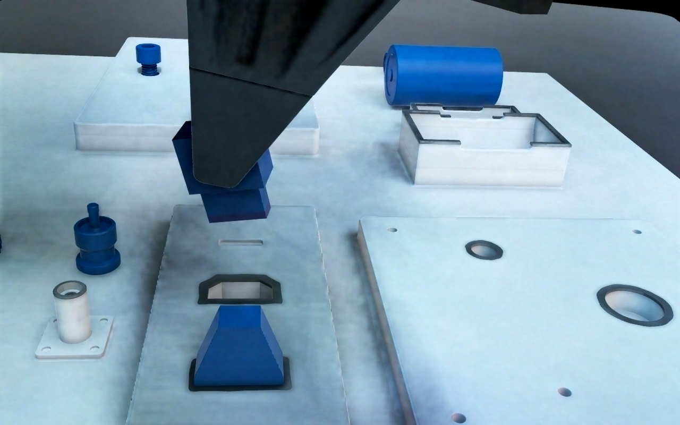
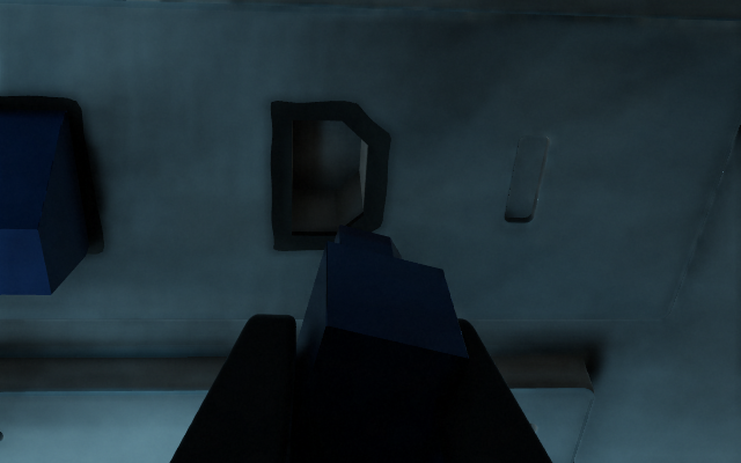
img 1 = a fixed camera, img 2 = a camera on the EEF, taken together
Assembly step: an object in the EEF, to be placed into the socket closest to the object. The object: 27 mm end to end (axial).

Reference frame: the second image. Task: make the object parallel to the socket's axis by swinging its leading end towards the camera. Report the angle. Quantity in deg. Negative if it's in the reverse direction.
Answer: +14
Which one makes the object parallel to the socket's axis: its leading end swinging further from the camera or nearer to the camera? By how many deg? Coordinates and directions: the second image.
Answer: 14° nearer
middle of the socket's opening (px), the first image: (240, 288)
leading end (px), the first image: (241, 213)
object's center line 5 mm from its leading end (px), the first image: (236, 198)
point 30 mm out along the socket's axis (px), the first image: (241, 196)
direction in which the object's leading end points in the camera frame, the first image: [0.17, 0.85, 0.50]
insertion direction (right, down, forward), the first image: [-0.07, 0.89, 0.46]
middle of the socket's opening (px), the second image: (329, 181)
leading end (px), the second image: (353, 298)
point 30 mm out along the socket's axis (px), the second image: (336, 337)
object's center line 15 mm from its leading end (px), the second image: (357, 372)
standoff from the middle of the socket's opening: 23.8 mm
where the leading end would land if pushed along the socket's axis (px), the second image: (344, 181)
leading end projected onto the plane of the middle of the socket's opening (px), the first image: (240, 284)
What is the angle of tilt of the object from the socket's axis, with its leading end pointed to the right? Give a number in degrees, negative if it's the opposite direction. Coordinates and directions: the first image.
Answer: +14
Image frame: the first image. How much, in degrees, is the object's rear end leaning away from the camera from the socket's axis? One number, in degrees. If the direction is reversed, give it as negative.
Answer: -2
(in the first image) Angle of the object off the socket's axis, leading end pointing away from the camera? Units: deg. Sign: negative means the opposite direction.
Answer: +2
